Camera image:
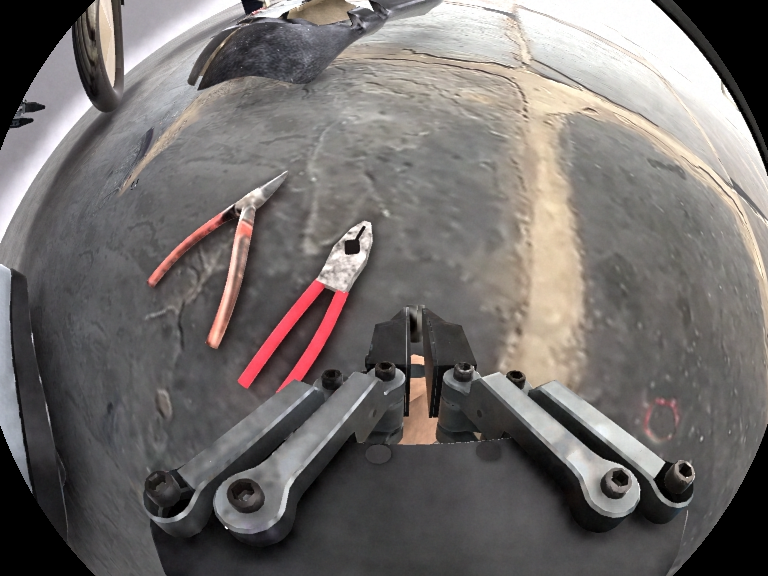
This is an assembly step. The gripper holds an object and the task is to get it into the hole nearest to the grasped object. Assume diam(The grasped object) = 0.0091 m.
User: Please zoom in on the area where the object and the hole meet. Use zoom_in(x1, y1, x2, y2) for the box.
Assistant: zoom_in(360, 270, 470, 380)
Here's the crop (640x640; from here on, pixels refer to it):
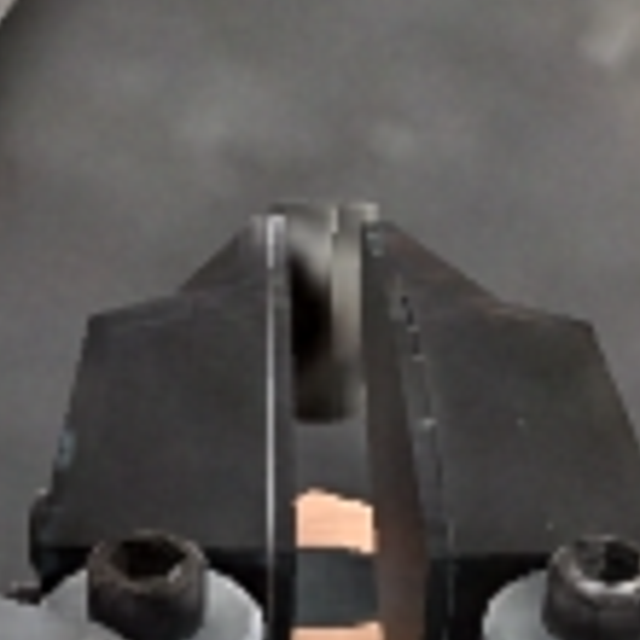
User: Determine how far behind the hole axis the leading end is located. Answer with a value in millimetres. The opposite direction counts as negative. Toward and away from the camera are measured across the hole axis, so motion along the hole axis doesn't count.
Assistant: -3
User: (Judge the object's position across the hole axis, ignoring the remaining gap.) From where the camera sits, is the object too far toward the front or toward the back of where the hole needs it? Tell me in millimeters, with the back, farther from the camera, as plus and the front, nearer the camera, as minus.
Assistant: -3 mm
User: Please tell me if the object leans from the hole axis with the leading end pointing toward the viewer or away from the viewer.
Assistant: toward
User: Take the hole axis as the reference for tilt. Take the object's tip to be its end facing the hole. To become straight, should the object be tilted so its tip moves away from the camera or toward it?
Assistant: It should be tilted so its tip moves away from the camera.
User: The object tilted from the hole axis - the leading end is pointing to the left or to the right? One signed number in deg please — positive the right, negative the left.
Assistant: 0
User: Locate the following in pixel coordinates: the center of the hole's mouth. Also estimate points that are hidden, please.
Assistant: (320, 584)
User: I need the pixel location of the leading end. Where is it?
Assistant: (317, 413)
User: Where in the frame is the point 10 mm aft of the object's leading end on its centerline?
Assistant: (319, 295)
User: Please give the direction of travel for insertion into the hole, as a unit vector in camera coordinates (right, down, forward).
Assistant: [0.01, 0.99, 0.13]
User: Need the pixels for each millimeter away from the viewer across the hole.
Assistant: 4.6
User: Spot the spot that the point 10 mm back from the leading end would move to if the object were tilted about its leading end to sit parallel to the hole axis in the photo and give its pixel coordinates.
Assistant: (320, 298)
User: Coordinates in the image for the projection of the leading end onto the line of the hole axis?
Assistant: (325, 404)
